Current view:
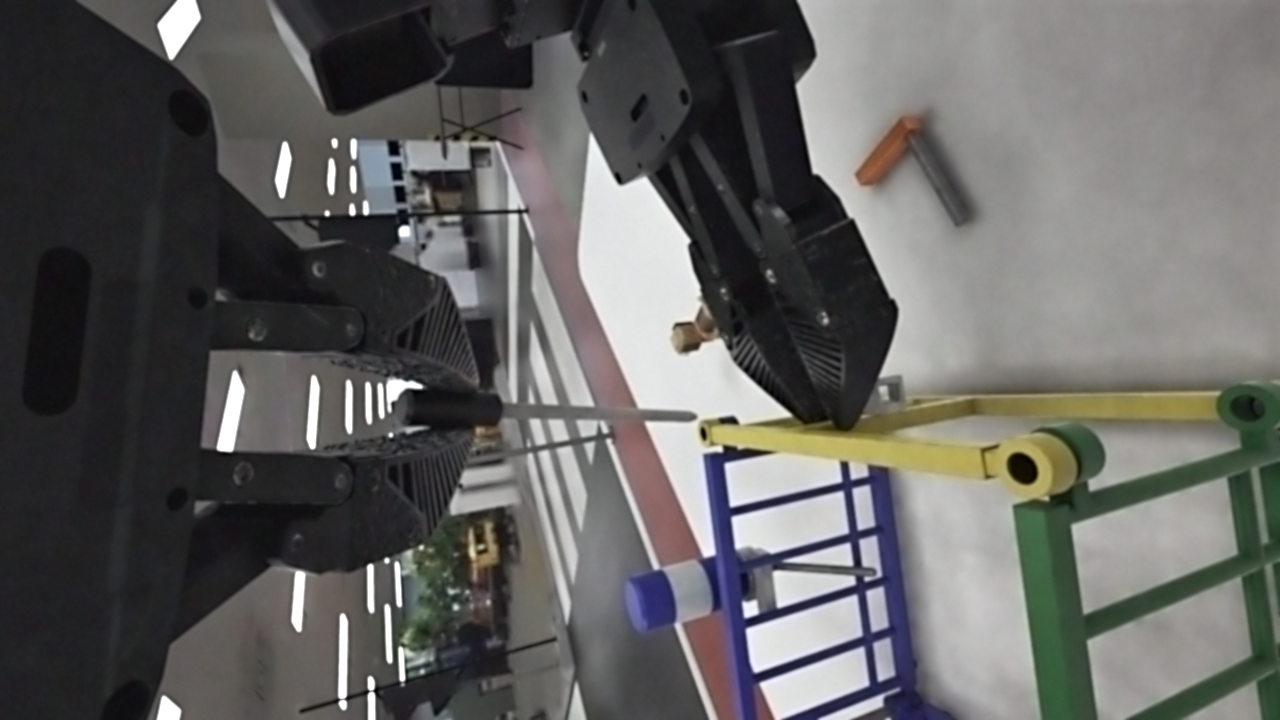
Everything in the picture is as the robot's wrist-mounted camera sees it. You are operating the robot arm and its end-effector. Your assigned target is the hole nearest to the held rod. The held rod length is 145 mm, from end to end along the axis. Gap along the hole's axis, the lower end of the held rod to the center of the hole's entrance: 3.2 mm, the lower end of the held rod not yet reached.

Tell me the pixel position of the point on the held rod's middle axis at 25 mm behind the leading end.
[659, 415]

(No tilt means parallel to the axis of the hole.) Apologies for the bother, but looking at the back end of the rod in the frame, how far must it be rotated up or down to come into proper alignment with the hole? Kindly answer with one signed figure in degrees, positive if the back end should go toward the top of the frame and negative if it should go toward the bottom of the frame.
-7°

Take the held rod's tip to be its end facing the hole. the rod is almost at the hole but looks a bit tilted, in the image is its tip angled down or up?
its tip is angled down.

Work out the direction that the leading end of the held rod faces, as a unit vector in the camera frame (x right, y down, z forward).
[0.73, 0.09, 0.68]

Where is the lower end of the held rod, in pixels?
[695, 416]

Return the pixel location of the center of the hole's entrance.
[703, 434]

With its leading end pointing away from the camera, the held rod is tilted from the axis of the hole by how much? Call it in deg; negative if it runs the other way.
25

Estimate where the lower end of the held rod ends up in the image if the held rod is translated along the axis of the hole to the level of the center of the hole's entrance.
[701, 415]

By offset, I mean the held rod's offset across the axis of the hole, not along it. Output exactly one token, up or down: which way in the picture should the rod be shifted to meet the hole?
down

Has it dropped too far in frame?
No

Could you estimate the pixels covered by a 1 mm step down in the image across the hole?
2.0
